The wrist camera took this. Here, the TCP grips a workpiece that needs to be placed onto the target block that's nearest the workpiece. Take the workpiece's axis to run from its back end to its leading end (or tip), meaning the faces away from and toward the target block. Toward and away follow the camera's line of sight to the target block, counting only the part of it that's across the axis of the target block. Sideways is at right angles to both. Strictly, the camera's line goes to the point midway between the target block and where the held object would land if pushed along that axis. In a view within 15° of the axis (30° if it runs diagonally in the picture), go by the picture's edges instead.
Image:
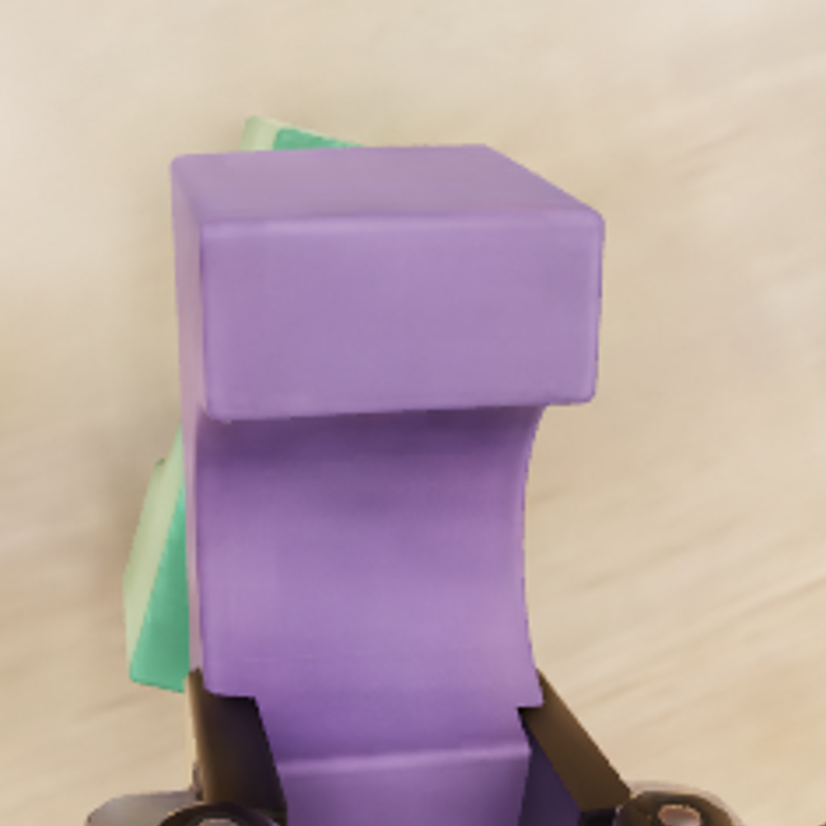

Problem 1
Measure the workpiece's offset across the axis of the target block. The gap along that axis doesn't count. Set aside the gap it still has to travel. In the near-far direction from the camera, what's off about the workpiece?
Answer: It's too near the camera.
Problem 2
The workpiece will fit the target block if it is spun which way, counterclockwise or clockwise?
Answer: clockwise
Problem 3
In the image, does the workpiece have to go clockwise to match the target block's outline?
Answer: Yes.
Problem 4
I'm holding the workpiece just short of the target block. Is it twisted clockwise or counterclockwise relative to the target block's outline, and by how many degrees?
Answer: Counterclockwise, 17.5 degrees.
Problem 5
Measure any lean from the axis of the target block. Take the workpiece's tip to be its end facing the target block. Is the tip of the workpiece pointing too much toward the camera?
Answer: Yes
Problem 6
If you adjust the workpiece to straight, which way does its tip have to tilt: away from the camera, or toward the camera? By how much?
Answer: Away from the camera, 4.9 degrees
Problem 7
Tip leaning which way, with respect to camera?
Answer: Toward the camera.
